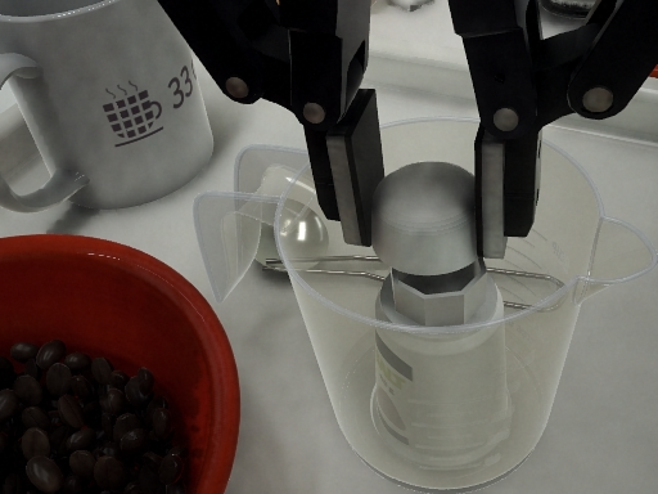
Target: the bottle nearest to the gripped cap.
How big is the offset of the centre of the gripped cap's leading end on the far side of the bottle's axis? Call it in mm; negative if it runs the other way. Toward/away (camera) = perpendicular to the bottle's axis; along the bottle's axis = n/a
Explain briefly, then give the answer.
Leading end at [430, 234], bottle at [437, 263]
Gap along the axis ≈ 4.1 mm
Pushed straight on, it lands at [430, 245]
Its miss has a component of 18.5 px to the far side
Scale that way ≈ 2.55 px/mm
Offset = 18.5 / 2.55 = 7.3 mm
So: 7.3
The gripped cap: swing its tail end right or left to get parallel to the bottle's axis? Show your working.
Leading end at [430, 234]
10 mm back along its center line: [428, 205]
If it were straight, that would be at [429, 206]
The difference has a component of 1.3 px left
At about 3.85 px/mm, that's 1.3 / 3.85 = 0.3 mm
Its tail end leans asin(0.3 / 10) = 2° that way, so its leading end points right
So: Right
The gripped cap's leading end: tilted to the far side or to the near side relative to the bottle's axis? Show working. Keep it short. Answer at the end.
Leading end at [430, 234]
10 mm back along its center line: [428, 205]
If it were straight, that would be at [429, 206]
The difference has a component of 0.7 px to the far side
At about 2.46 px/mm, that's 0.7 / 2.46 = 0.3 mm
Its tail end leans asin(0.3 / 10) = 2° that way, so its leading end points to the near side
So: Near side
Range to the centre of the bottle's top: 20.5 cm
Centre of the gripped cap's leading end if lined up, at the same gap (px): [437, 252]
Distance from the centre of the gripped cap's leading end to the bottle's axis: 7.4 mm
